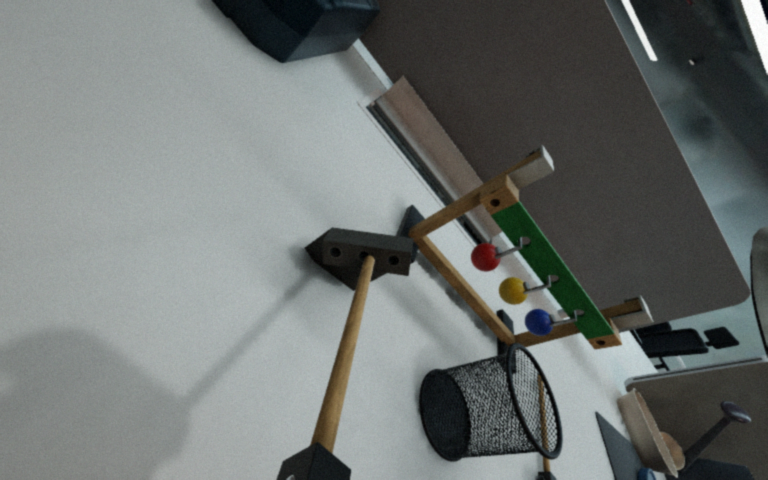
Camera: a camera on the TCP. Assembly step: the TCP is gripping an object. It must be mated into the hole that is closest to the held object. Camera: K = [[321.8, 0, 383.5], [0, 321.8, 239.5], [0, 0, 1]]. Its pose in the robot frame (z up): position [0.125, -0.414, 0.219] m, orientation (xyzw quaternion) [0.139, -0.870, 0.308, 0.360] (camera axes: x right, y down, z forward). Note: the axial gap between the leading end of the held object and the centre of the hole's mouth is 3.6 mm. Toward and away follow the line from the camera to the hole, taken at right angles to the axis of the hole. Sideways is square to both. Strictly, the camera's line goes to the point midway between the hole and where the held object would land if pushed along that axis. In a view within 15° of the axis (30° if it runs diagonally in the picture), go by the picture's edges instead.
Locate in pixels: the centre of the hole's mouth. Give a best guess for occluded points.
[364, 256]

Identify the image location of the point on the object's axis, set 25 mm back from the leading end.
[365, 274]

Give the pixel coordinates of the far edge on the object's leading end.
[367, 263]

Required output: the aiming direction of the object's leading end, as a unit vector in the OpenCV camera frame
[0.07, -0.37, 0.93]

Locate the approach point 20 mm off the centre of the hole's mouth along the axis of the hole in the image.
[358, 269]

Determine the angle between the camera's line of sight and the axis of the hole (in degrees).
30

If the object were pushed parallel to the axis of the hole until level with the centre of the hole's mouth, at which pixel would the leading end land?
[370, 257]

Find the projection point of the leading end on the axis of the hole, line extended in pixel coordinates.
[363, 258]

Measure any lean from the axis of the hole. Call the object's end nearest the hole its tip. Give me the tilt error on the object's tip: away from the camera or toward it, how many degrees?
Away from the camera, 4°

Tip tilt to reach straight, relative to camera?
4° toward the camera.

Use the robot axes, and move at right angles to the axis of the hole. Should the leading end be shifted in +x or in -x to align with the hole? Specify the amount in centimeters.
0.37 cm +x

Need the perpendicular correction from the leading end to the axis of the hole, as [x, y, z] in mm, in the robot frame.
[3.7, -0.8, -3.3]

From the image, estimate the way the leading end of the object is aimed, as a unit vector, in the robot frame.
[-0.38, -0.87, -0.30]

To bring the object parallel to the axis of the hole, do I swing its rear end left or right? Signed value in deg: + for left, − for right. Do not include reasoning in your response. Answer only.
3
